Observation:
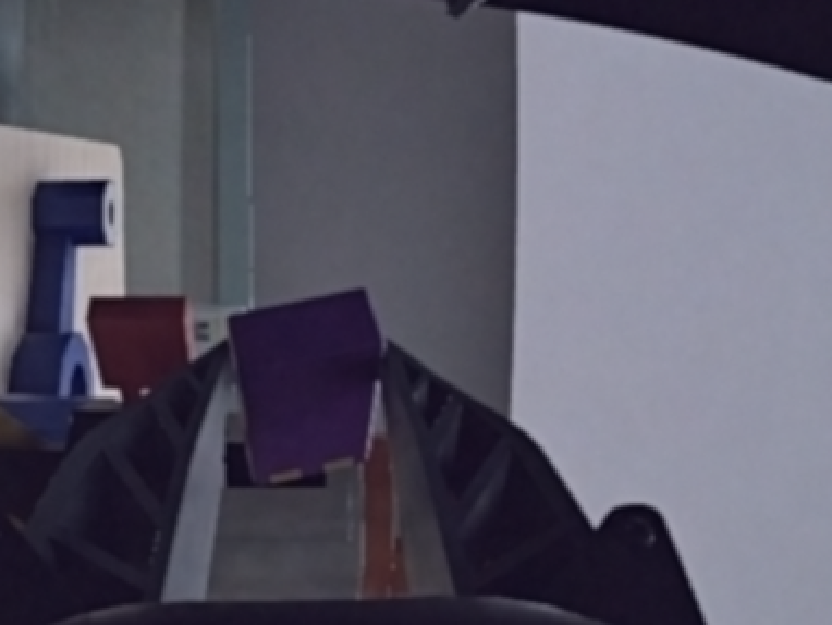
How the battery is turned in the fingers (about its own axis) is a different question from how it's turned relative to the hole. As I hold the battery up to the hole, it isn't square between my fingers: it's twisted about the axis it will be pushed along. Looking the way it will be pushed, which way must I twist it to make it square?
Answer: Clockwise
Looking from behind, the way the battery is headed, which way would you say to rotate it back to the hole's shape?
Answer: Clockwise.
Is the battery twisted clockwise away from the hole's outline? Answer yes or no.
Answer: No
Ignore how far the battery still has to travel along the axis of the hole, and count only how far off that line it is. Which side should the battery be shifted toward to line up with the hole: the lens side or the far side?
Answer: the far side
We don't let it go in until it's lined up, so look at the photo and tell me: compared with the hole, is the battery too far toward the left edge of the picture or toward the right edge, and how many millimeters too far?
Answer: Toward the right edge, 7.4 mm
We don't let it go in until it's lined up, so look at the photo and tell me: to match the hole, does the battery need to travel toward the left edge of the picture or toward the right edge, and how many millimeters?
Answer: Toward the left edge, 7.4 mm
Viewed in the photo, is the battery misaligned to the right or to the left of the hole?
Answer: Right
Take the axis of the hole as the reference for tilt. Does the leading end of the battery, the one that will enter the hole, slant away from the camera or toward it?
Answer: away
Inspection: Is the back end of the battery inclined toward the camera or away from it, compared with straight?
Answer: The back end is inclined 12° toward the camera.
